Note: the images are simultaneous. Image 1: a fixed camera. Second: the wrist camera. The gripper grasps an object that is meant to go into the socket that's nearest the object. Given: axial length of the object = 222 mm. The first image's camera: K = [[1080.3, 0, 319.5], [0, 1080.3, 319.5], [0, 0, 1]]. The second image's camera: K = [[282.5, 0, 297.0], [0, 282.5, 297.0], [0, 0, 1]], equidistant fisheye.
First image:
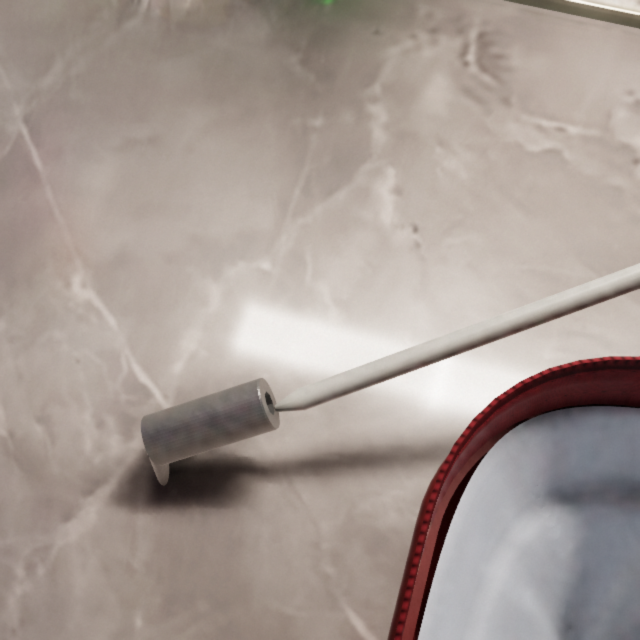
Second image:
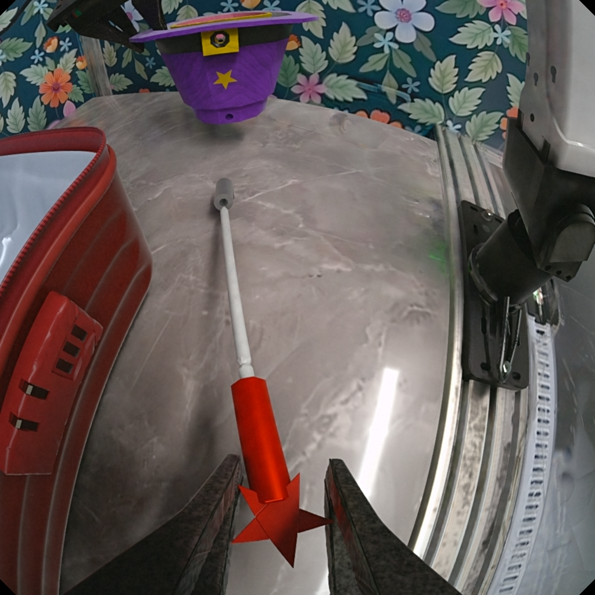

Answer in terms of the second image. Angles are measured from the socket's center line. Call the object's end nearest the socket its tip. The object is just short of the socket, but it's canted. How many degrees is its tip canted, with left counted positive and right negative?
+3°
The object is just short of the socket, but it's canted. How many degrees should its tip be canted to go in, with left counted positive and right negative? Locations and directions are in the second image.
-3°
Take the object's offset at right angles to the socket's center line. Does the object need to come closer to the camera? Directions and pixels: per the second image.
Yes.
